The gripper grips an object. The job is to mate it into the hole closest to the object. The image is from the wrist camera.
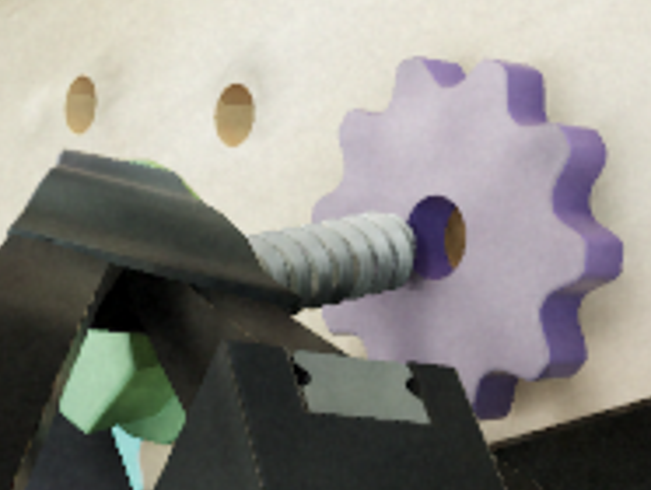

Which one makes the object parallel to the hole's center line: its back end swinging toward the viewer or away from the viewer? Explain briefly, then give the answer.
Leading end at [391, 250]
20 mm back along its center line: [293, 271]
If it were straight, that would be at [287, 247]
The difference has a component of 5.4 px toward the viewer
At about 4.89 px/mm, that's 5.4 / 4.89 = 1.1 mm
Its back end leans asin(1.1 / 20) = 3° that way, so its leading end points away from the viewer
Final answer: away

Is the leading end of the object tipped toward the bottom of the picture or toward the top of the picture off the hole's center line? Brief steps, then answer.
Leading end at [391, 250]
20 mm back along its center line: [293, 271]
If it were straight, that would be at [287, 247]
The difference has a component of 23.7 px toward the bottom of the picture
At about 7.42 px/mm, that's 23.7 / 7.42 = 3.2 mm
Its back end leans asin(3.2 / 20) = 9° that way, so its leading end points toward the top of the picture
Final answer: up

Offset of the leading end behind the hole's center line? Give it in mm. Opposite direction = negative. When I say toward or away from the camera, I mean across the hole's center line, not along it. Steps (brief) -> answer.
Leading end at [391, 250], hole at [434, 237]
Gap along the axis ≈ 1.3 mm
Pushed straight in, it lands at [397, 250]
Its miss has a component of 36.1 px away from the viewer
Scale that way ≈ 5.04 px/mm
Offset = 36.1 / 5.04 = 7.2 mm
Final answer: 7.2
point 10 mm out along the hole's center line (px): [384, 235]
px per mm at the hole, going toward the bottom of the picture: 7.1
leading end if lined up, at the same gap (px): [427, 237]
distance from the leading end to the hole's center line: 7.4 mm
